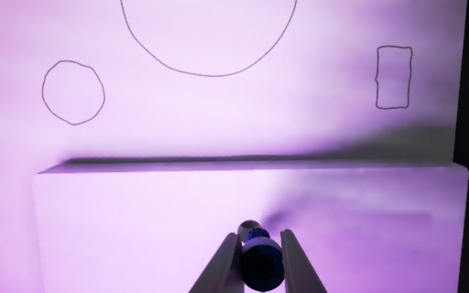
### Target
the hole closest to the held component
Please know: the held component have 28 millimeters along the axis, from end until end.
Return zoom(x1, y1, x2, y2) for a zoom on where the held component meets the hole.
zoom(200, 163, 330, 293)
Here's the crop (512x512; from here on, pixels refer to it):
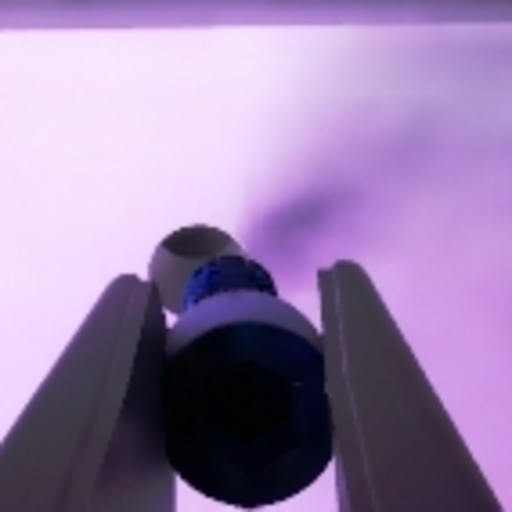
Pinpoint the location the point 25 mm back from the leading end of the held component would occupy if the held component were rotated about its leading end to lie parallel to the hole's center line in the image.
(251, 460)
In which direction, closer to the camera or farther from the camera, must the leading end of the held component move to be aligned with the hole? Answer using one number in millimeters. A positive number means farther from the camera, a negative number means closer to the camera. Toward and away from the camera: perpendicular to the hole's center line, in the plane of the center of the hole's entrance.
0.4
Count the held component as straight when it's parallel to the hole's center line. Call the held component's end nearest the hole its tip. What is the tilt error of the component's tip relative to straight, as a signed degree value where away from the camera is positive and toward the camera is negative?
+10°
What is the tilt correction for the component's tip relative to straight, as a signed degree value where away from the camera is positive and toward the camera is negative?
-10°
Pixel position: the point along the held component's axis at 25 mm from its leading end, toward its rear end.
(246, 400)
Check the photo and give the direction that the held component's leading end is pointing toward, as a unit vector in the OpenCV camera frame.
[0.02, -0.01, 1.00]
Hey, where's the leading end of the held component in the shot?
(230, 300)
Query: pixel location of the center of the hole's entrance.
(199, 273)
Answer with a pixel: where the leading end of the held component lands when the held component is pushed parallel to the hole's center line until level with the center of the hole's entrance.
(226, 265)
